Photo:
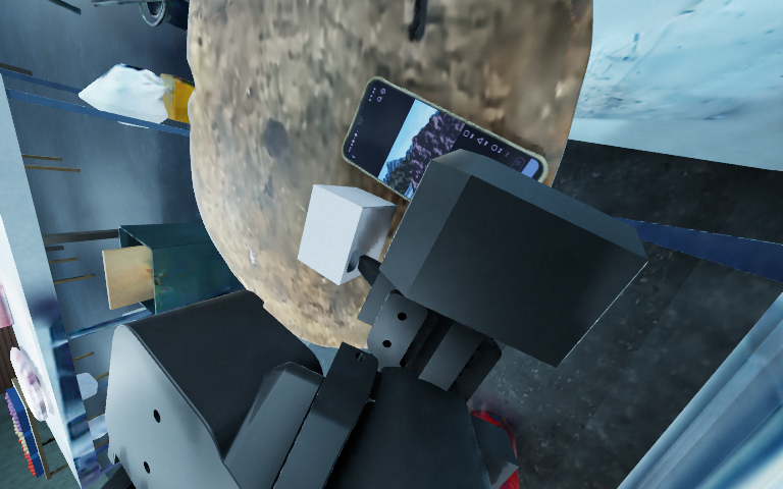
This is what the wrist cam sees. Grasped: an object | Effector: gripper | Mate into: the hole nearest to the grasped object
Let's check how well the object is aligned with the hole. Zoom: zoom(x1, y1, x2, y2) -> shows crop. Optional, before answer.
zoom(310, 190, 420, 300)
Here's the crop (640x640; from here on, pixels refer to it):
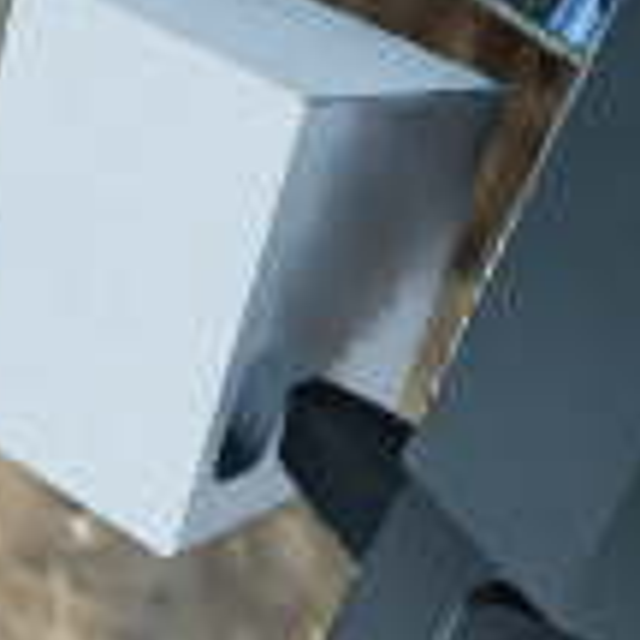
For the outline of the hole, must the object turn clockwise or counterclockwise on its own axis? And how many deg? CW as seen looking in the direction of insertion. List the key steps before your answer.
Across its leading end, its midline runs from x=286, y=459 to x=304, y=374
Matched to the hole, that would run from x=278, y=462 to x=312, y=372
So it's rolled about 12° counterclockwise
Final answer: 12° clockwise
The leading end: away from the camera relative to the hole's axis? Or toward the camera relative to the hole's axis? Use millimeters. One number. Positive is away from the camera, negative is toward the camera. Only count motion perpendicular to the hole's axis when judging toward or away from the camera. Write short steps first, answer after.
Leading end at x=295, y=417, hole at x=255, y=413
Gap along the axis ≈ 5.2 mm
Pushed straight in, it lands at x=266, y=401
Its miss has a component of 3.3 px away from the camera
Scale that way ≈ 3.05 px/mm
Offset = 3.3 / 3.05 = 1.1 mm
Final answer: 1.1
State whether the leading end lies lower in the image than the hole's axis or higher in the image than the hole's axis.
Higher
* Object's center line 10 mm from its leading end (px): x=342, y=456
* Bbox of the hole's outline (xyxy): [214, 342, 296, 483]
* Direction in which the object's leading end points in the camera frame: [-0.72, -0.51, 0.48]
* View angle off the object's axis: 58°
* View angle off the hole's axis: 64°
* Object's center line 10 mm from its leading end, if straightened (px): x=351, y=450
